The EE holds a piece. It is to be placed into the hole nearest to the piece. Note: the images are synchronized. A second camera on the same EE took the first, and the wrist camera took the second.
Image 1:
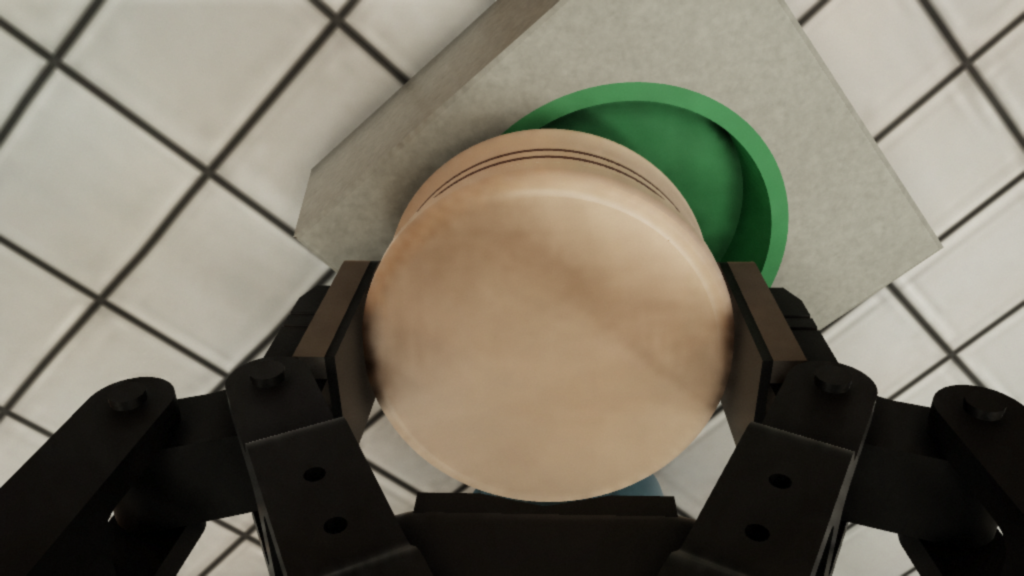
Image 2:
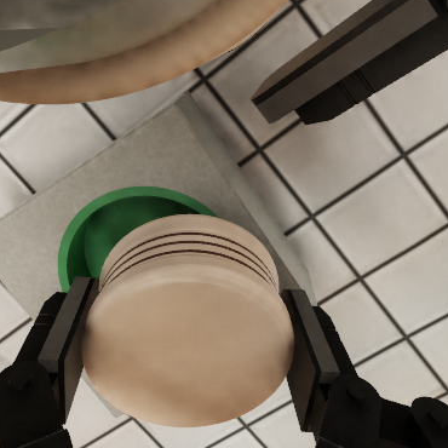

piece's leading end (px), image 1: [547, 284]
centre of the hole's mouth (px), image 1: [618, 252]
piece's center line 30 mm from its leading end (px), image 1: [546, 356]
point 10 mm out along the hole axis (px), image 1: [628, 275]
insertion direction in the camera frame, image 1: [-0.10, -0.52, 0.85]
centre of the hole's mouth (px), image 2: [150, 276]
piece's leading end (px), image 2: [189, 290]
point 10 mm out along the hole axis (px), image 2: [144, 291]
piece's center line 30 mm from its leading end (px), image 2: [188, 358]
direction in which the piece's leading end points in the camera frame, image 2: [-0.04, -0.39, 0.92]
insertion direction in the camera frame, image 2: [0.08, -0.26, 0.96]
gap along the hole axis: 8.3 mm
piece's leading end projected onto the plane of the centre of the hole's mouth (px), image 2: [192, 278]
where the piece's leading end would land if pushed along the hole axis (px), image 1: [541, 264]
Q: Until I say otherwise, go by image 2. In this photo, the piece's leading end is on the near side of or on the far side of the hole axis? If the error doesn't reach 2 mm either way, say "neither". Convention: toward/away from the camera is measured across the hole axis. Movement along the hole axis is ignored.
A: near side
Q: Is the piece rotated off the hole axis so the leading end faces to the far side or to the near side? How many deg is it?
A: near side, 6°
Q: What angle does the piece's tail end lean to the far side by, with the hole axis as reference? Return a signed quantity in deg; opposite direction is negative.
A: 6
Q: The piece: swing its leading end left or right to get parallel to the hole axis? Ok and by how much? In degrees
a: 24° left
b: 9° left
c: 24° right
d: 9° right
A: d
